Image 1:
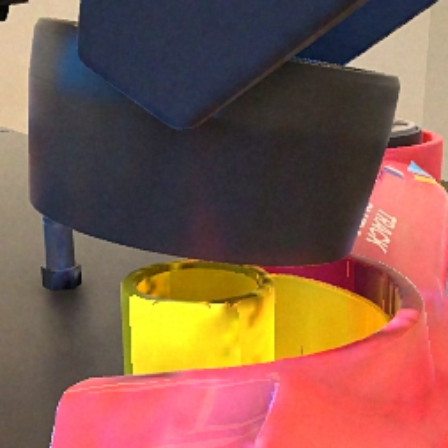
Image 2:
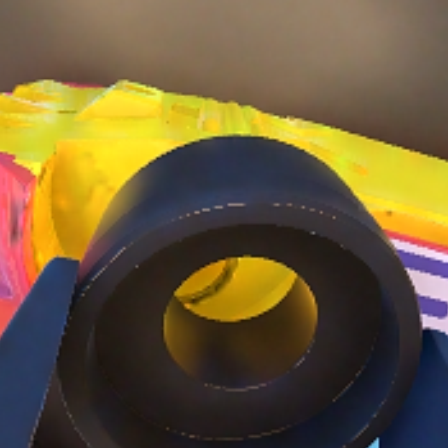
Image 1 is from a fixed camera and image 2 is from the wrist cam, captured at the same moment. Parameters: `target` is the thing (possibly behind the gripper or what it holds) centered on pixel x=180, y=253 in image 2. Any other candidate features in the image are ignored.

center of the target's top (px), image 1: [197, 279]
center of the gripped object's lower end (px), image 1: [192, 219]
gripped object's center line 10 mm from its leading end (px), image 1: [203, 146]
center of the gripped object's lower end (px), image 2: [233, 262]
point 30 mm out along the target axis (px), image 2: [172, 349]
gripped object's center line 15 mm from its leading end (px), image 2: [241, 324]
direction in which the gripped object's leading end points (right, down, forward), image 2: [-0.13, -0.32, 0.94]
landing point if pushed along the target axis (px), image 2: [231, 248]
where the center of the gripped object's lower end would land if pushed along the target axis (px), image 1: [192, 260]
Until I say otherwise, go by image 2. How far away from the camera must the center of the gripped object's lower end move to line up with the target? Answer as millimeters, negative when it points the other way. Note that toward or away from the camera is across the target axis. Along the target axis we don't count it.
0.5
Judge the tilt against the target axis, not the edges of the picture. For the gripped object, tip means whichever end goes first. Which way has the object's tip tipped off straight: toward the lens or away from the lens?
Toward the lens, by 10°.
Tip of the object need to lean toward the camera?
No
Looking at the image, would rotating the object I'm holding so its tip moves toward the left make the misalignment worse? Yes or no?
Yes
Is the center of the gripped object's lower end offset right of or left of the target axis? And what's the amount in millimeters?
8.6 mm right
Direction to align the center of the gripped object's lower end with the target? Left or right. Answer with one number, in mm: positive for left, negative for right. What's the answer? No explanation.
8.6
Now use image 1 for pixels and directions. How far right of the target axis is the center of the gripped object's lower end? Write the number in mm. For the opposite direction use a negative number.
-0.6
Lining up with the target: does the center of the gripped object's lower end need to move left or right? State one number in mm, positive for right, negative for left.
0.6
